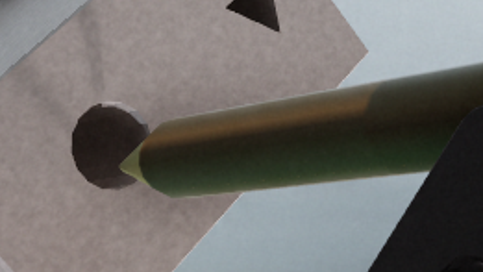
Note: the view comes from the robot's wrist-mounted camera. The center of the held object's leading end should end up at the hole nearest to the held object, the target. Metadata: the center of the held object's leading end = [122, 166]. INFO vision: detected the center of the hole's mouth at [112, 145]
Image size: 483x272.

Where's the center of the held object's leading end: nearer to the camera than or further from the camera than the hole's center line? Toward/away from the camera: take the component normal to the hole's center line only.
nearer
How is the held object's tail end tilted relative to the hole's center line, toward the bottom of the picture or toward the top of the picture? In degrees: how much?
1° down
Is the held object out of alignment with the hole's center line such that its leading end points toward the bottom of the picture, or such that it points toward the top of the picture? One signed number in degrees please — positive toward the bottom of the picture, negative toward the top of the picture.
-1
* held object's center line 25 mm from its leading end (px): [250, 147]
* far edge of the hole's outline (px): [152, 138]
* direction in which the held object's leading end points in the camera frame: [-0.72, 0.16, 0.68]
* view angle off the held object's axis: 30°
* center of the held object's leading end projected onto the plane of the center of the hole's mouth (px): [111, 168]
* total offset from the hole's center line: 2.7 mm
